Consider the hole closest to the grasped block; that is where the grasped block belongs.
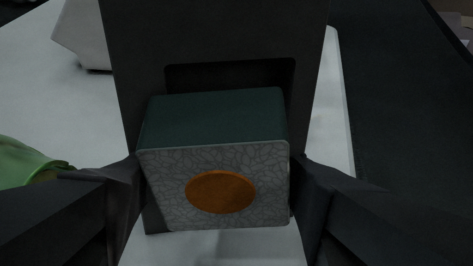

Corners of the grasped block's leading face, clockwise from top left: (148, 93), (282, 82), (284, 169), (176, 176)
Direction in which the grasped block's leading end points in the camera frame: [0.01, -0.71, 0.71]
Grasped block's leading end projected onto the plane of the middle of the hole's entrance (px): (220, 124)
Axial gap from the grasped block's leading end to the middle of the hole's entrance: 6 mm

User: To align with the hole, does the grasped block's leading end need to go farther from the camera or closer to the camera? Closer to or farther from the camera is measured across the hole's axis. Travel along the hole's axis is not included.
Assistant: Closer

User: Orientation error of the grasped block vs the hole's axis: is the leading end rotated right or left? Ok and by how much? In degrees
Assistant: 11 degrees right

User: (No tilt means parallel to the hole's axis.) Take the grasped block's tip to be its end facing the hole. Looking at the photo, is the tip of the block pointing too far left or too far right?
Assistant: It's pointing too far right.

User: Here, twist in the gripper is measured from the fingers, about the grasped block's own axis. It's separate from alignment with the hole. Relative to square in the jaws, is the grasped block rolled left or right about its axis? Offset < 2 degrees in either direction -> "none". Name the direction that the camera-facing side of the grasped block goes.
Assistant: Left

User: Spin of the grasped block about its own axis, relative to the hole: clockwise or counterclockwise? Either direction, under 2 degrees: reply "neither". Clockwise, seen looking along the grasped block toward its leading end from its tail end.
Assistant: Counterclockwise

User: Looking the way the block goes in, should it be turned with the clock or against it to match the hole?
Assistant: With it

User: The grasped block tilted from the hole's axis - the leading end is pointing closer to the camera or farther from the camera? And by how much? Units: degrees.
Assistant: 5 degrees closer

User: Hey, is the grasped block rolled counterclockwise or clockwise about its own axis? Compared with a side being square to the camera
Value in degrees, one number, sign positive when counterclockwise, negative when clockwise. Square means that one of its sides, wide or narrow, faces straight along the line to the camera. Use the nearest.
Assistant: +9
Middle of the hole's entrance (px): (230, 116)

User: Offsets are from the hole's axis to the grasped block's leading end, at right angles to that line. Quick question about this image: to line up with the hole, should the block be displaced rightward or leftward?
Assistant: It should be displaced rightward.

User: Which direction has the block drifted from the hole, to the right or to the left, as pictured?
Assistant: It has drifted to the left.
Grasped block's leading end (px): (222, 135)
